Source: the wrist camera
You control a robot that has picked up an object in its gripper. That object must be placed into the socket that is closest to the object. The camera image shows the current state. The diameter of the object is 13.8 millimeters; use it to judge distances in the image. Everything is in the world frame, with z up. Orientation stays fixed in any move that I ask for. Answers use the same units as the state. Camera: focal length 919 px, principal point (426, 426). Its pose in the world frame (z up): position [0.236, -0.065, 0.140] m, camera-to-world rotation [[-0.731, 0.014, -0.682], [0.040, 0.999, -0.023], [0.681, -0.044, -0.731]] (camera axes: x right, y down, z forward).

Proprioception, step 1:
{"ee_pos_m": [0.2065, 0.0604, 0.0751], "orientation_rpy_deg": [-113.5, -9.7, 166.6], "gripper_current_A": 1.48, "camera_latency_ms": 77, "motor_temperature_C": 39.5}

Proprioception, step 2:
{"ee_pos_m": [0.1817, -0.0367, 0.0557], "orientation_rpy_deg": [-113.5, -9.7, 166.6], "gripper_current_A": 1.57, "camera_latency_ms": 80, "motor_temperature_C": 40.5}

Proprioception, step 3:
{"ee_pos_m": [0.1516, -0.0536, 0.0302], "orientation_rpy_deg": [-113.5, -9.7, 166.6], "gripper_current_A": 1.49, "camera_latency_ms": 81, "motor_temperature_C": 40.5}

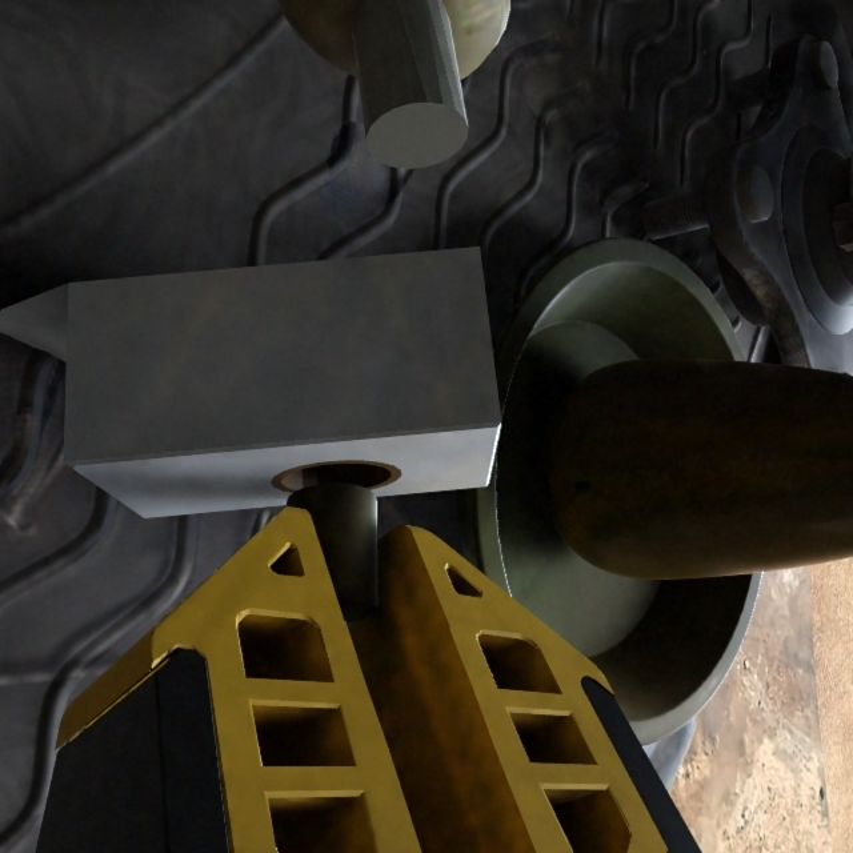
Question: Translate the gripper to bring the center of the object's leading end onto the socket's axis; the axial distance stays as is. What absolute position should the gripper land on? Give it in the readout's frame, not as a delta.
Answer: [0.1538, -0.0551, 0.0346]
